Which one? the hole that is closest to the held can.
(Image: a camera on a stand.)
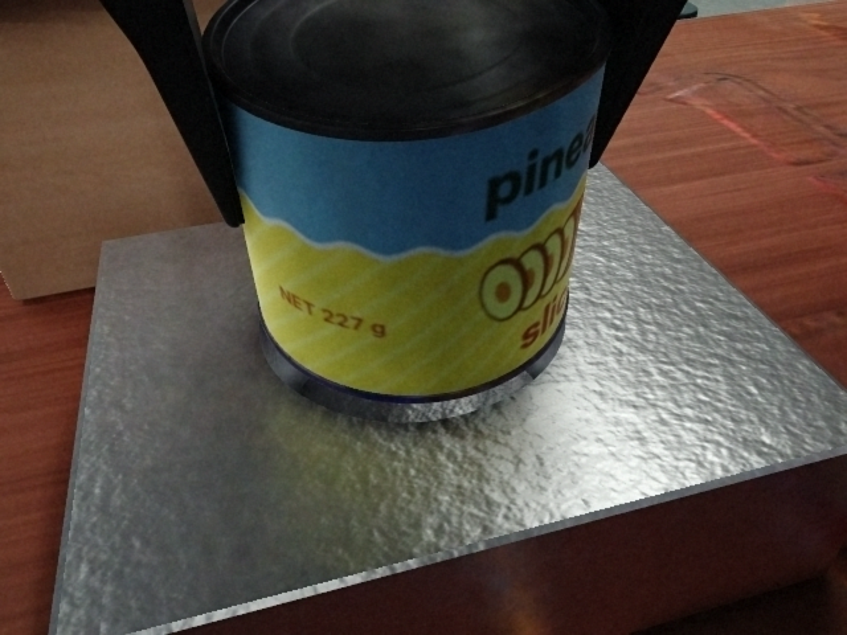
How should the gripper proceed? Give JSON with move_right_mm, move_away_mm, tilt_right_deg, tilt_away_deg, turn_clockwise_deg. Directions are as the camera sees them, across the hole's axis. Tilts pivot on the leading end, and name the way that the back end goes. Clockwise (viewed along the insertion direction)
{"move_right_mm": -0.5, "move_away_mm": -0.1, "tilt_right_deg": -1, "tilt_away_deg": 6, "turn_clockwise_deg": 0}
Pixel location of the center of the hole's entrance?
(412, 310)
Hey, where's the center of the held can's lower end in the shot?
(413, 284)
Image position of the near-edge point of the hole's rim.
(418, 422)
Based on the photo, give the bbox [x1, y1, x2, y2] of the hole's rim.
[259, 230, 565, 422]
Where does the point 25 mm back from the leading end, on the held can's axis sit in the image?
(411, 184)
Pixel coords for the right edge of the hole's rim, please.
(564, 303)
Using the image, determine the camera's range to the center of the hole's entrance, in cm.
15.7 cm
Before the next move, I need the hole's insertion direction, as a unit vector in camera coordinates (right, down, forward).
[0.03, 0.79, 0.62]
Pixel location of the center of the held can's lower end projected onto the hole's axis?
(411, 285)
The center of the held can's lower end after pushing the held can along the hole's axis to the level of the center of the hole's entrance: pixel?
(414, 310)
